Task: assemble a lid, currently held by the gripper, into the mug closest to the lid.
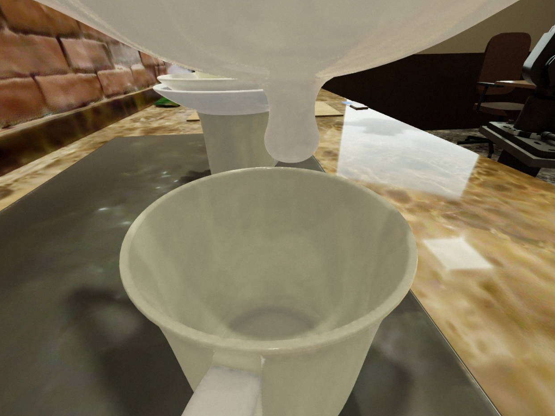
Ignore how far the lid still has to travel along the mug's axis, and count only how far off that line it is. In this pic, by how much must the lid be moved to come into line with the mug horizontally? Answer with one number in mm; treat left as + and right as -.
+7.2 mm
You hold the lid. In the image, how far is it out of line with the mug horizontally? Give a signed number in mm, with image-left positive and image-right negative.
-7.2 mm
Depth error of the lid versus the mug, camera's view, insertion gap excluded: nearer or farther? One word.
nearer
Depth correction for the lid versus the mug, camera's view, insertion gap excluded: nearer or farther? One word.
farther
